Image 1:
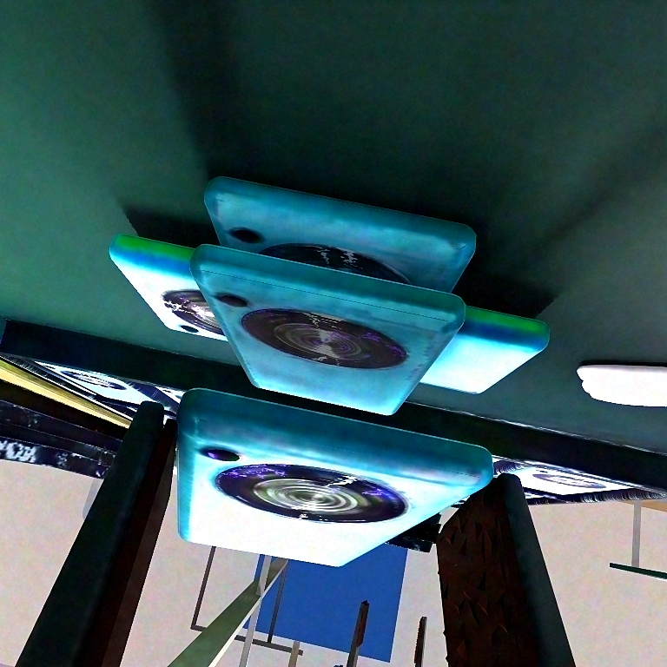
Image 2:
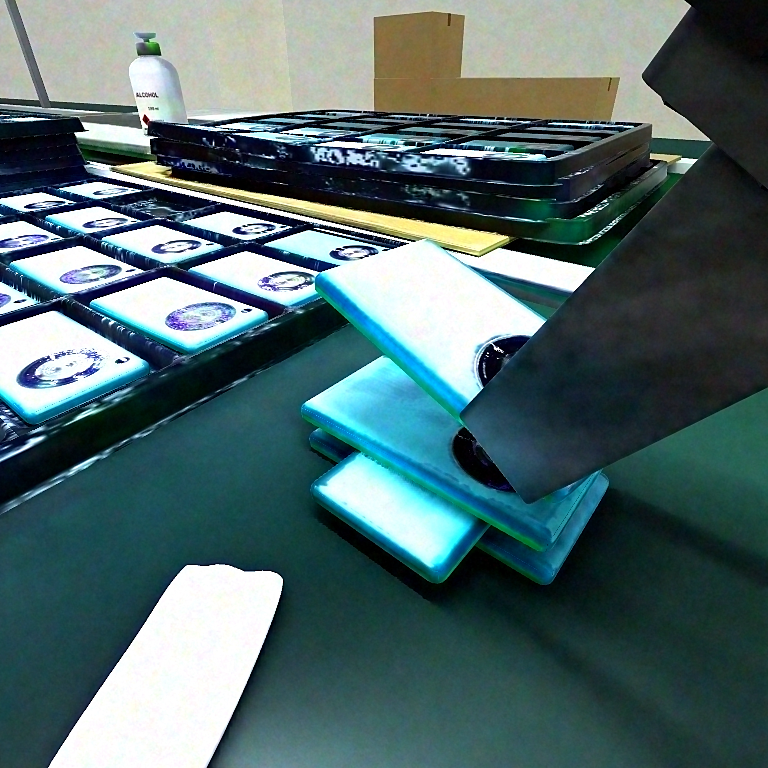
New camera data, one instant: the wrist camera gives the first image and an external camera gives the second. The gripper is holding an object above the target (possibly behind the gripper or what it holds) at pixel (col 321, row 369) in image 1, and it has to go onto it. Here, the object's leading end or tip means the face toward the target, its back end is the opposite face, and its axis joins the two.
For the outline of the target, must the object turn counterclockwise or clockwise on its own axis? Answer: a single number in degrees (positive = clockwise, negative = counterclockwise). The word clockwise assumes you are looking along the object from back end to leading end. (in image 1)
-10
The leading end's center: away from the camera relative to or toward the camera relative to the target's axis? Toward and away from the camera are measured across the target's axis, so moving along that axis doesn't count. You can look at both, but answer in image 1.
Toward
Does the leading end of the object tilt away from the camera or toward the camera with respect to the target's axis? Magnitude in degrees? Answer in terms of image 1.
Away, 14°
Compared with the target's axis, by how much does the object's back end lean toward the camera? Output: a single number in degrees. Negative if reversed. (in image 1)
14
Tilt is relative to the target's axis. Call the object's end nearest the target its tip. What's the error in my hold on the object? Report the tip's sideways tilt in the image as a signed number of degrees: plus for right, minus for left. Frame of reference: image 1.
-4°
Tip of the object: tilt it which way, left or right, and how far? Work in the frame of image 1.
4° to the right
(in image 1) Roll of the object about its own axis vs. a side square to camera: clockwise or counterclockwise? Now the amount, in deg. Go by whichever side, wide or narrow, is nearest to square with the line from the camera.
Clockwise, 8°
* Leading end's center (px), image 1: (293, 493)
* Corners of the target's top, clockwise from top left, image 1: (187, 275), (459, 331), (392, 418), (251, 388)
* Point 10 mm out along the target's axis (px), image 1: (313, 403)
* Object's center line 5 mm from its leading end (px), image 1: (290, 513)
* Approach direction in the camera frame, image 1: [0.21, -0.93, 0.30]
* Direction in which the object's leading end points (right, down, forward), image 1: [0.12, -0.84, 0.53]
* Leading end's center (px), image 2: (472, 346)
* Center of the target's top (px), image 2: (446, 421)
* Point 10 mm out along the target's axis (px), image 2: (448, 399)
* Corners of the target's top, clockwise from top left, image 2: (299, 402), (385, 351), (612, 441), (549, 538)
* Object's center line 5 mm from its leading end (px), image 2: (476, 335)
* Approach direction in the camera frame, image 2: [0.01, 0.84, 0.55]
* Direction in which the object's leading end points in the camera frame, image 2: [-0.13, 0.69, 0.71]
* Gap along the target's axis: 34.5 mm
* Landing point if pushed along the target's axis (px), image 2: (463, 429)
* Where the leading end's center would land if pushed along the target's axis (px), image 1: (323, 362)
